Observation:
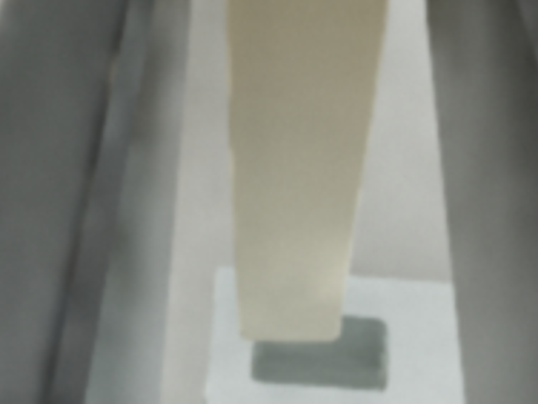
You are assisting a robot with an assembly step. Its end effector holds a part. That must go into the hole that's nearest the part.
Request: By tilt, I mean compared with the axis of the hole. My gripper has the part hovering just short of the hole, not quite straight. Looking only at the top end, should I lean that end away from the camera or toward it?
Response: Away from the camera.

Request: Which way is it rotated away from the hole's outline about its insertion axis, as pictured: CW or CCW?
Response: CCW

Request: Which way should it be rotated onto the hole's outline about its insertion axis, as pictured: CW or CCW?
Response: CW

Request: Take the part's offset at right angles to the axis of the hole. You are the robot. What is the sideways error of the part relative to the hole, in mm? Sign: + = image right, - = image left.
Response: -3 mm

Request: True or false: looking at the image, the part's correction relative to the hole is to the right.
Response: True

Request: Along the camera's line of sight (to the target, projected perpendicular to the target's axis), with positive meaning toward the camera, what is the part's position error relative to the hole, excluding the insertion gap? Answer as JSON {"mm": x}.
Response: {"mm": 5}
